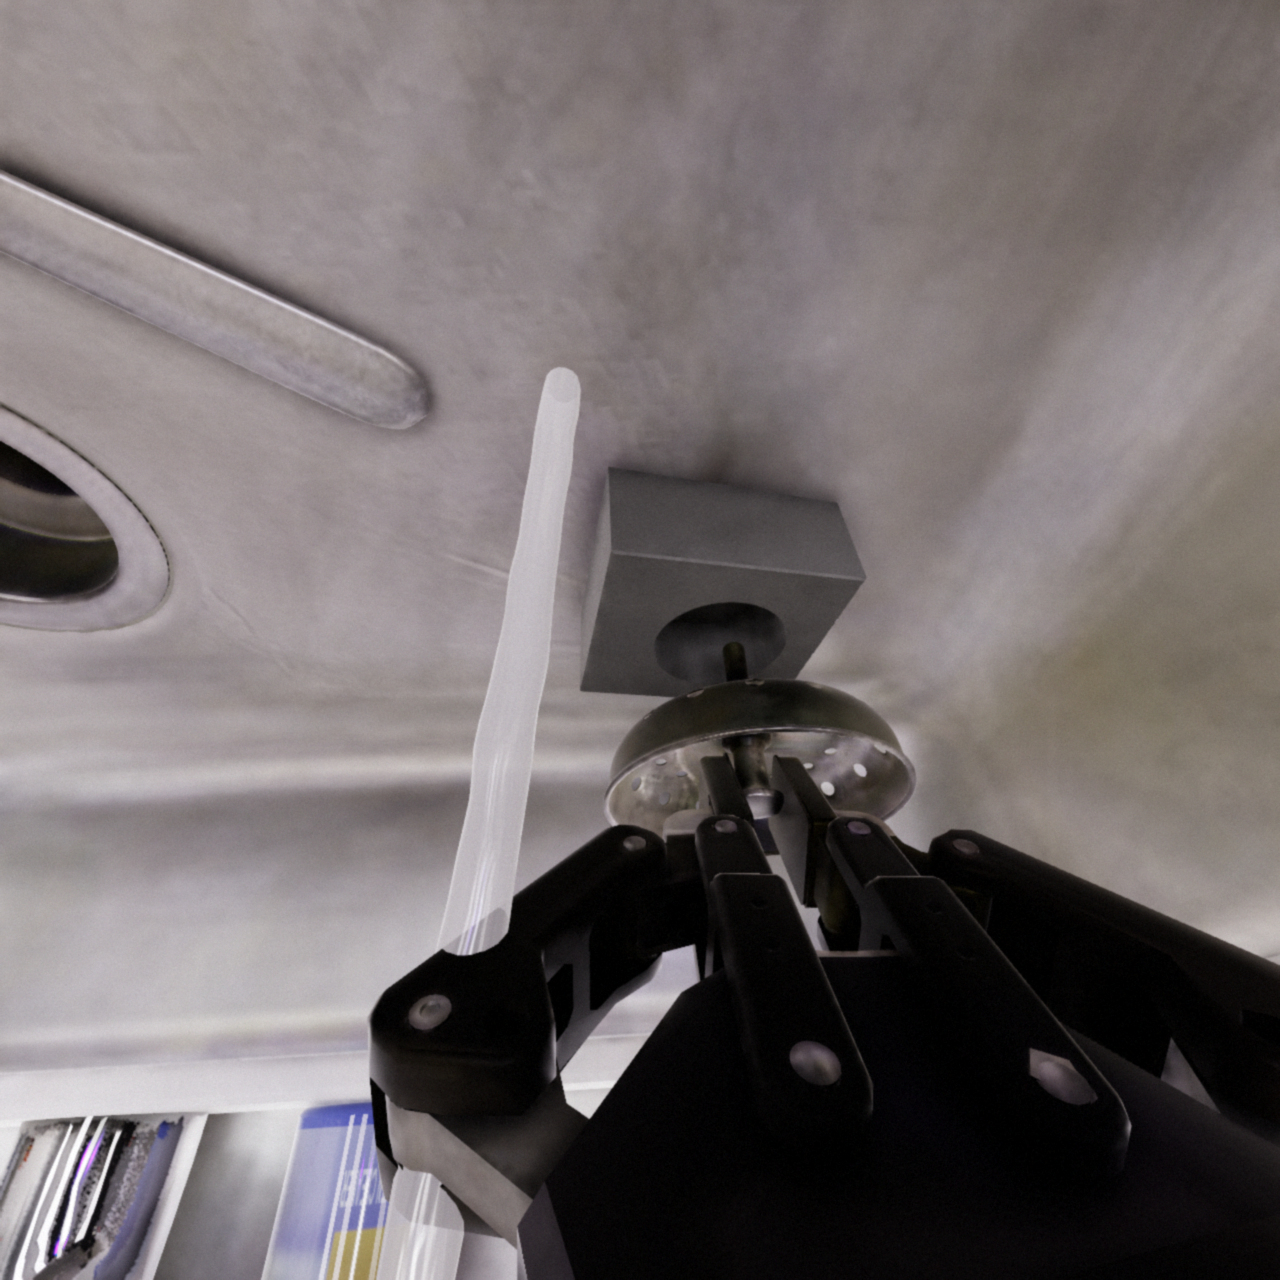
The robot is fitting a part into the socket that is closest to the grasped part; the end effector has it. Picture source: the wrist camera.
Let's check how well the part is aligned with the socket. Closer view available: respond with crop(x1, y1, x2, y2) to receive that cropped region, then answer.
crop(550, 490, 940, 880)
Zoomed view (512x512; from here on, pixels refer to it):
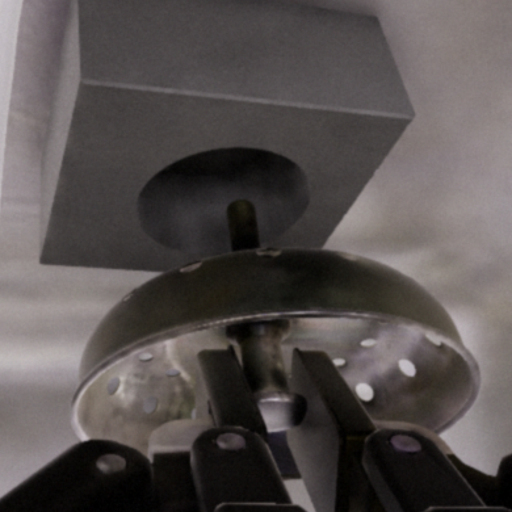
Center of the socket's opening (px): (222,205)
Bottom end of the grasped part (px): (240,205)
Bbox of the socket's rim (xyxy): [135, 147, 310, 253]
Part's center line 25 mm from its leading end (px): (253,296)
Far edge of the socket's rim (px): (231,252)
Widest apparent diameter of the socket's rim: 177 px
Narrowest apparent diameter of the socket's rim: 104 px
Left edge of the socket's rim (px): (137,220)
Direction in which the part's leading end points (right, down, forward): [-0.02, -0.78, 0.62]
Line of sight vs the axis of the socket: 54 degrees
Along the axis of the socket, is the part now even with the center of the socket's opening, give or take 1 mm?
Yes
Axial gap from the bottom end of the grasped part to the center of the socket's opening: 0.7 mm
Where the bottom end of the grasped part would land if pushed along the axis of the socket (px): (239,203)
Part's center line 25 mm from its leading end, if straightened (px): (256,297)
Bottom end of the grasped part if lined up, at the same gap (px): (223,207)
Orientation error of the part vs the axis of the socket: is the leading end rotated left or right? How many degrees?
2 degrees right
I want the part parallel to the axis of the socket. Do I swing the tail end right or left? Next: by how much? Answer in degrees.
2 degrees right
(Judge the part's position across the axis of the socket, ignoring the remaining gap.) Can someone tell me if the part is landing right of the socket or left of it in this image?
It's landing right of it.
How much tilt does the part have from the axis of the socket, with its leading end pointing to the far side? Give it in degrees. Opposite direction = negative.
1
